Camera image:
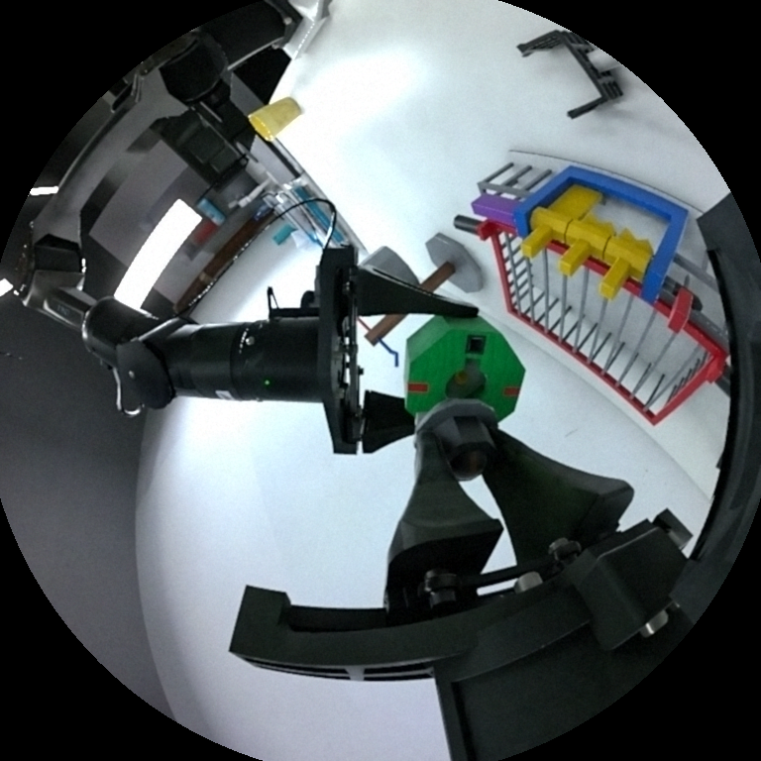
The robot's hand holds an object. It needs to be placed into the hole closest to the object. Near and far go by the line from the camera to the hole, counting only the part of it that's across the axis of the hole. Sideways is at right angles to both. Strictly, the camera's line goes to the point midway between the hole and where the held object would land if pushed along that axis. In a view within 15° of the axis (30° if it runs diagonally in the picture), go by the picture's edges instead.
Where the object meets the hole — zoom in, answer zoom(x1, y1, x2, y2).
zoom(340, 320, 540, 520)
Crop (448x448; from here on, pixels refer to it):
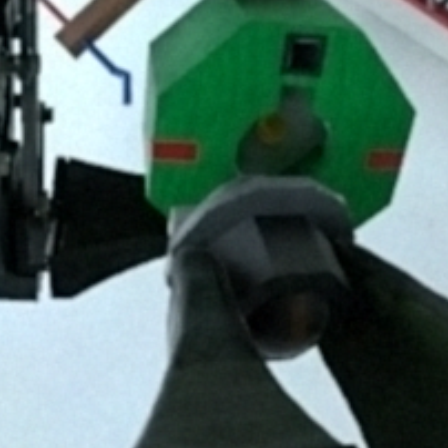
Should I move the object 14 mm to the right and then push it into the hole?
Not yet. Tilt the object's tail end 8° toward the viewer, pivoting on its leading end. Then make that move, and push it straight in.
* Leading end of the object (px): x=245, y=213
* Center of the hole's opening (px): x=285, y=156
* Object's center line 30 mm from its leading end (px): x=282, y=314
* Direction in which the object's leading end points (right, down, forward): [-0.06, -0.54, 0.84]
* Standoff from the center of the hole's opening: 15 mm
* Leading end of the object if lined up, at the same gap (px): x=301, y=189
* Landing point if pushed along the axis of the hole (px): x=234, y=178
